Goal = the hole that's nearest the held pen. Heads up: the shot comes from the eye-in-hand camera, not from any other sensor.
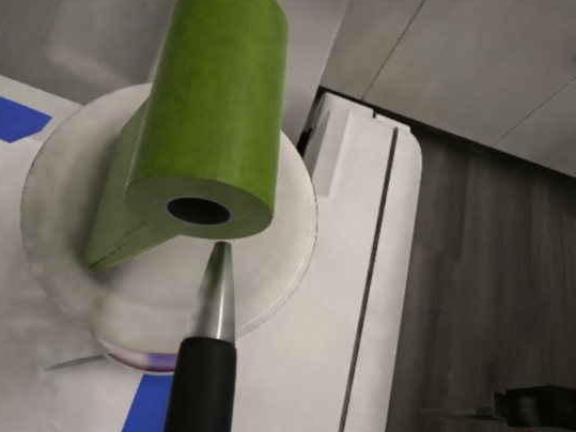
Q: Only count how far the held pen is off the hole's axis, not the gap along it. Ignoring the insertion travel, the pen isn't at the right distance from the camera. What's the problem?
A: It's too far from the camera.
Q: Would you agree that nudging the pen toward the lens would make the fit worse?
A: No
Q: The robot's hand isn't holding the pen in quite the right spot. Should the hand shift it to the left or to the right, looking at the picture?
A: It should shift it to the left.
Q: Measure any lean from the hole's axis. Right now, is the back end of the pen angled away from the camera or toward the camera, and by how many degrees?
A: Toward the camera, 4 degrees
